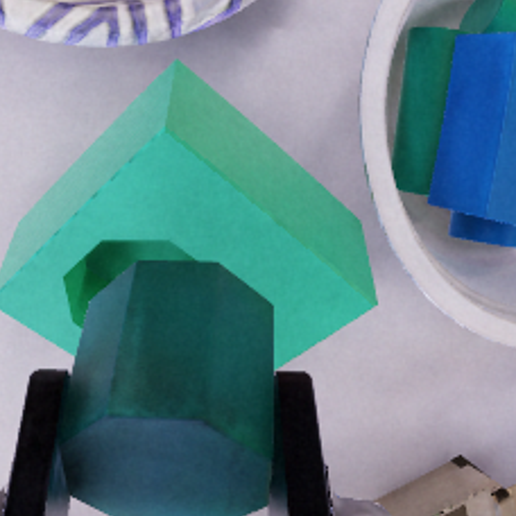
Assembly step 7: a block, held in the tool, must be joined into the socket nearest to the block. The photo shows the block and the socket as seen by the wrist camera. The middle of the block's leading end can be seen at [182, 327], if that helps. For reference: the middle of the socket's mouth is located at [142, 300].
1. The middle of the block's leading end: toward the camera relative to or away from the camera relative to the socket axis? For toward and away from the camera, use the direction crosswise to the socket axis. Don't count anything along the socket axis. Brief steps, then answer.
Leading end at [182, 327], socket at [142, 300]
Gap along the axis ≈ 27.4 mm
Pushed straight in, it lands at [189, 248]
Its miss has a component of 57.8 px toward the camera
Scale that way ≈ 2.95 px/mm
Offset = 57.8 / 2.95 = 19.6 mm
=> toward
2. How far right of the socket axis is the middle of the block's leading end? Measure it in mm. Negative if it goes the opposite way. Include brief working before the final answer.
Leading end at [182, 327], socket at [142, 300]
Gap along the axis ≈ 27.4 mm
Pushed straight in, it lands at [189, 248]
Its miss has a component of 40.2 px right
Scale that way ≈ 3.93 px/mm
Offset = 40.2 / 3.93 = 10.2 mm
=> +10.2
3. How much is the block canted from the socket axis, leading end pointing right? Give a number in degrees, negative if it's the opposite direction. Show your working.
Leading end at [182, 327]
30 mm back along its center line: [168, 441]
If it were straight, that would be at [172, 440]
The difference has a component of 3.6 px left
At about 5.3 px/mm, that's 3.6 / 5.3 = 0.7 mm
Its rear end leans asin(0.7 / 30) = 1° that way, so its leading end points right
=> +1
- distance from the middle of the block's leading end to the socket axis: 22.1 mm
